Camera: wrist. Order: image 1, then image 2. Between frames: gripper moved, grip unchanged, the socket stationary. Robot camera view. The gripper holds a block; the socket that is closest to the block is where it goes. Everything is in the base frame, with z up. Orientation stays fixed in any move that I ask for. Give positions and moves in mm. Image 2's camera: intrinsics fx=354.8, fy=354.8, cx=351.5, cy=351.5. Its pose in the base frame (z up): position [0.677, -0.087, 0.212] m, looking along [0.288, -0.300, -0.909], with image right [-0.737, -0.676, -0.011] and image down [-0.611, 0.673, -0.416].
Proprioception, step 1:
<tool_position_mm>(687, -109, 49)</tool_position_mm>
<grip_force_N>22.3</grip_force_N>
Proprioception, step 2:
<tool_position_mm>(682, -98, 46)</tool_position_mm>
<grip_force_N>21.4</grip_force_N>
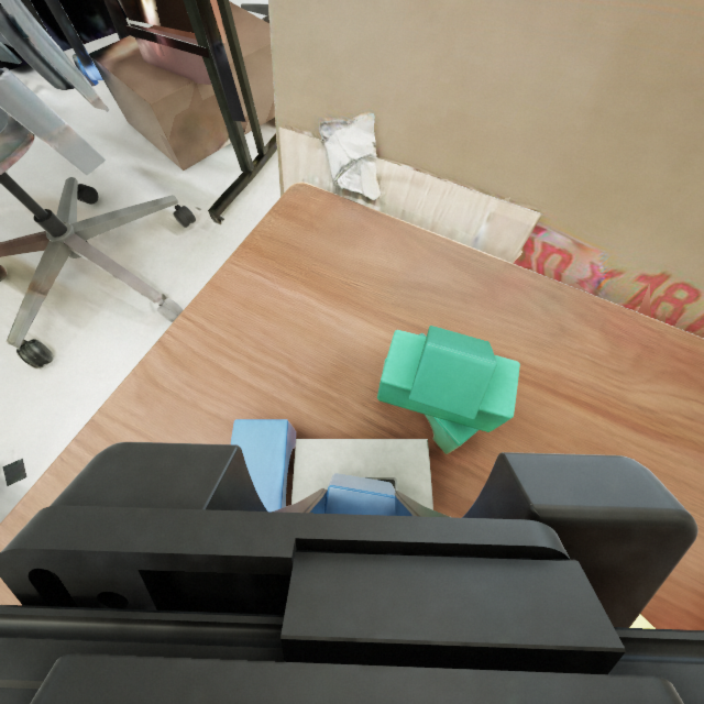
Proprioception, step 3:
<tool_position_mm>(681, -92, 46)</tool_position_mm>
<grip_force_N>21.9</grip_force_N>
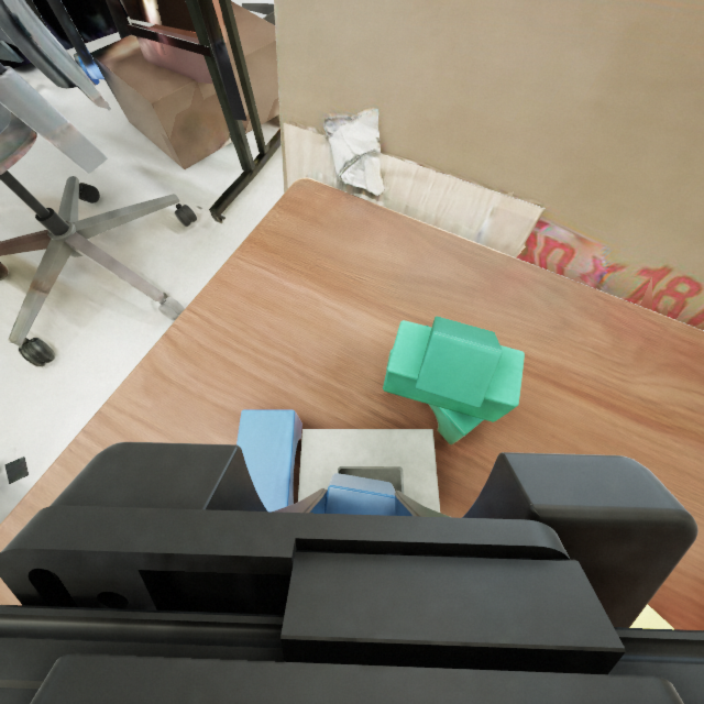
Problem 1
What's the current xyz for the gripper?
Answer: (681, -92, 46)
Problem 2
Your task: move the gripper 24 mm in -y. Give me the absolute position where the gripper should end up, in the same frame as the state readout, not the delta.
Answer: (681, -116, 46)
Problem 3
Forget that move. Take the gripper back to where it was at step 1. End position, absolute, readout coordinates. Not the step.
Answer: (687, -109, 49)
